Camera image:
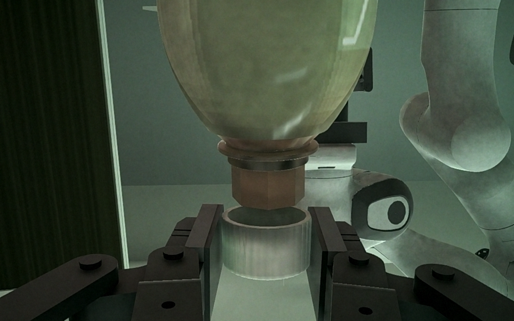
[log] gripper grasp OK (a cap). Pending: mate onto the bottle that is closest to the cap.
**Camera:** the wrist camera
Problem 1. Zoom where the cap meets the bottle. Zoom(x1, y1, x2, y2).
zoom(210, 160, 360, 310)
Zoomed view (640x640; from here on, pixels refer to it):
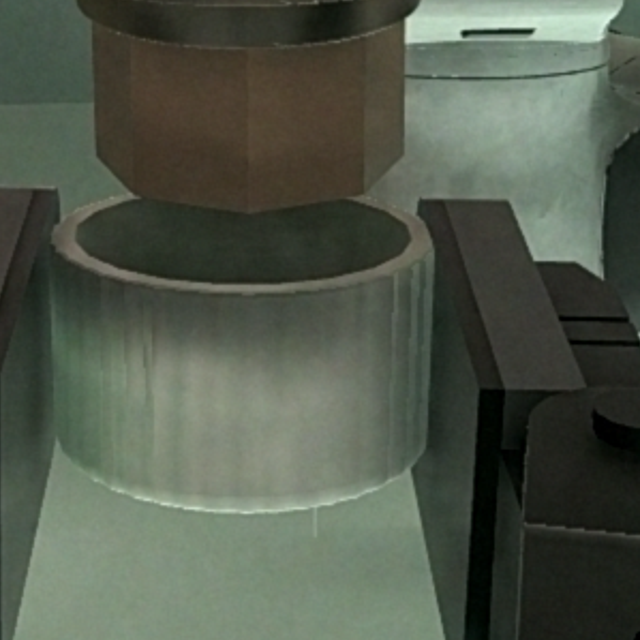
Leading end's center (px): (242, 232)
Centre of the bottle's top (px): (250, 155)
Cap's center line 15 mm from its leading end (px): (241, 424)
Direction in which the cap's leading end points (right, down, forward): [0.00, -0.99, -0.17]
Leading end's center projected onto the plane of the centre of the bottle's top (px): (242, 187)
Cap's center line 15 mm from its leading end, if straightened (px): (244, 415)
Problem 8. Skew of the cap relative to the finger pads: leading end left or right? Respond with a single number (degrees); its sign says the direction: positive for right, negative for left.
-1
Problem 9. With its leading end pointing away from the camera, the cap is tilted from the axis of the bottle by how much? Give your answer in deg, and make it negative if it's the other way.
6
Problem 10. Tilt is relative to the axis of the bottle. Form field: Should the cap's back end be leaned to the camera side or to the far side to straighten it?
The back end should be leaned 6° to the far side.
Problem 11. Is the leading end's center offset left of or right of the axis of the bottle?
Left
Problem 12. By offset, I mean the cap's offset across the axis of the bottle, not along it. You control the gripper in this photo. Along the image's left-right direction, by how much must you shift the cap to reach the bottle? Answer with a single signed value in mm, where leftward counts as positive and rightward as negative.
-0.6 mm
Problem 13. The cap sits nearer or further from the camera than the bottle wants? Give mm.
Nearer, 6.7 mm.
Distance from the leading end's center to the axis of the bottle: 6.8 mm
